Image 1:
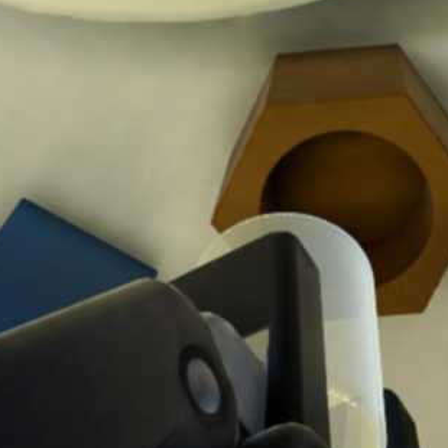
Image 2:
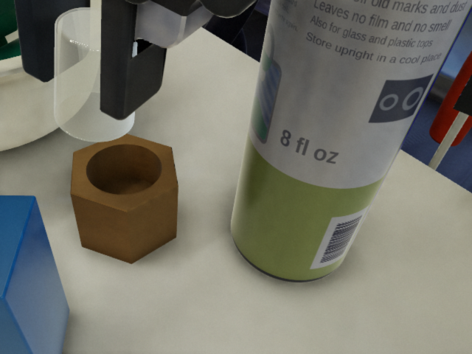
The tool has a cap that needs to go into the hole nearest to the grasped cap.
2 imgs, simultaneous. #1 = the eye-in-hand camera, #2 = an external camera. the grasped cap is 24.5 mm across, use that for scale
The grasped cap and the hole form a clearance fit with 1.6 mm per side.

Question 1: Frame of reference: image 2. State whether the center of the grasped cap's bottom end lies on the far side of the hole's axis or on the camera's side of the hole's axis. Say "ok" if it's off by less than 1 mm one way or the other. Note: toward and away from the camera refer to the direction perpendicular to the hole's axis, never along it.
Camera's side

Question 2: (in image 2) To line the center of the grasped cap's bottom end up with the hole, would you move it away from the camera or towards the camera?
Away

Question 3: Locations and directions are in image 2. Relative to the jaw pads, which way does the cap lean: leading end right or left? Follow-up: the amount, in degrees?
Left, 0.3°

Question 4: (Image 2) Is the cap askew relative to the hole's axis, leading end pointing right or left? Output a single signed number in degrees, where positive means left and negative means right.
7.0

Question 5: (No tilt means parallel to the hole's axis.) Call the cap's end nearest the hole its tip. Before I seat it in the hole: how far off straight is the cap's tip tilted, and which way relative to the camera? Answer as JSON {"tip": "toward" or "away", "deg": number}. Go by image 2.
{"tip": "away", "deg": 5.6}

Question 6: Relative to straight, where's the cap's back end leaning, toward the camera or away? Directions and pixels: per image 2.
It's leaning toward the camera.
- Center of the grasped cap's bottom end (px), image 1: (283, 290)
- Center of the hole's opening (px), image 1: (346, 213)
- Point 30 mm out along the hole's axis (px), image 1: (345, 301)
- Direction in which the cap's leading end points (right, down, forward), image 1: [-0.07, -0.42, 0.91]
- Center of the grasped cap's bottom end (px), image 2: (95, 115)
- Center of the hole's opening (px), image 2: (124, 167)
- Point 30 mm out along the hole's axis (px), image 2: (119, 100)
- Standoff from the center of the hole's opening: 27 mm
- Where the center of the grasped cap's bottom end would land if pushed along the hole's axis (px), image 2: (103, 175)
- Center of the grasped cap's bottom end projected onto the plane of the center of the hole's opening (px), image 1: (293, 212)

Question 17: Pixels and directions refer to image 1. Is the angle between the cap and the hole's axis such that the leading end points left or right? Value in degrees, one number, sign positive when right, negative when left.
-4.9
